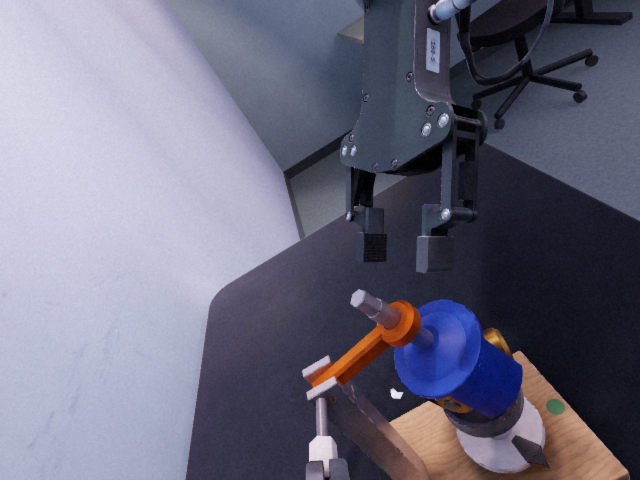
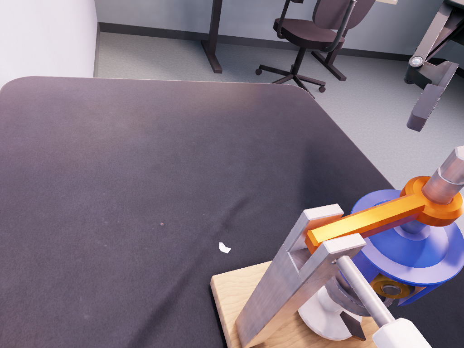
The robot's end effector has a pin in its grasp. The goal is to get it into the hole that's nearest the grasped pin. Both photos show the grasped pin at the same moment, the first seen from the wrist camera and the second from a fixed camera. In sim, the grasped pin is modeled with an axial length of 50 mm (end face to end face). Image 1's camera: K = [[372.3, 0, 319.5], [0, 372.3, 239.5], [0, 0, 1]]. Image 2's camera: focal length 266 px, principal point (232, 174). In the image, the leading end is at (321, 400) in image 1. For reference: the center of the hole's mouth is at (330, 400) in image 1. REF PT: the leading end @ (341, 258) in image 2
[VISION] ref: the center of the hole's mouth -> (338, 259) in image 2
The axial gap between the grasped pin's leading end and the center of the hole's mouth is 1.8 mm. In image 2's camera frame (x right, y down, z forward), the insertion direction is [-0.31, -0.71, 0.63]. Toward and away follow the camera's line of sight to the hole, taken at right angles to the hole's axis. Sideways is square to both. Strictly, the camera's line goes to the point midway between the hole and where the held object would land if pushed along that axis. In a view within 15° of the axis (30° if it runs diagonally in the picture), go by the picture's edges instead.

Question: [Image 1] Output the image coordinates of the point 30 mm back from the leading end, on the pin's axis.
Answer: (322, 447)
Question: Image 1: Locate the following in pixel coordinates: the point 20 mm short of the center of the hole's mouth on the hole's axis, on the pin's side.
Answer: (338, 431)
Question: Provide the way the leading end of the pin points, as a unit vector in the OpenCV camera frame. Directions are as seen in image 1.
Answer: [-0.03, -0.39, 0.92]
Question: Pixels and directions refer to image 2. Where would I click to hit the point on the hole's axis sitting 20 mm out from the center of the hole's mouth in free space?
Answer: (367, 306)
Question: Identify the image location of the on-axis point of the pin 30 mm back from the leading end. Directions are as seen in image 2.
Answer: (394, 333)
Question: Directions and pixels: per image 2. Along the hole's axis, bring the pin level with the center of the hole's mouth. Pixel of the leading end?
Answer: (338, 254)
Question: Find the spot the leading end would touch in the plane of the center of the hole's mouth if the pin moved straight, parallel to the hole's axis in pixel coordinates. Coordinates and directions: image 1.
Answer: (320, 397)
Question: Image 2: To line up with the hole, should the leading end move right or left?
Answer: left
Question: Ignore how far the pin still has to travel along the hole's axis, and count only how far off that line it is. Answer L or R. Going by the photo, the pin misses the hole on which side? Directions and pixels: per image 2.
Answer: R
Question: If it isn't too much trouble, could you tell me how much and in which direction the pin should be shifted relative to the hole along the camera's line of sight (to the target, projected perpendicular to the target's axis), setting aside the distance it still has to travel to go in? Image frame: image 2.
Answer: 7 mm away from the camera
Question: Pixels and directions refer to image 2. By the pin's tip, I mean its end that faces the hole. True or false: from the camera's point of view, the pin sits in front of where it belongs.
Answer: True
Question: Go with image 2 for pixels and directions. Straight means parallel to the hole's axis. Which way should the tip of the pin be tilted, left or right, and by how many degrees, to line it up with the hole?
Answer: Right, 3 degrees
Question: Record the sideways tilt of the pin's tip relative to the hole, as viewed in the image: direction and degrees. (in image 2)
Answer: Left, 3°
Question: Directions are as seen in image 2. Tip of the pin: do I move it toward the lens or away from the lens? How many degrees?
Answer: Toward the lens, 11°
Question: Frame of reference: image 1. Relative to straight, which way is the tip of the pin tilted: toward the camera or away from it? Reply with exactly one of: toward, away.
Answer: away
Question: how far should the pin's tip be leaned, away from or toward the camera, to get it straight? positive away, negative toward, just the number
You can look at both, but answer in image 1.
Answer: -8°
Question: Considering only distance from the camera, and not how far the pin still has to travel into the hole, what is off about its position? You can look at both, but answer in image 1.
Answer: It is too close to the camera
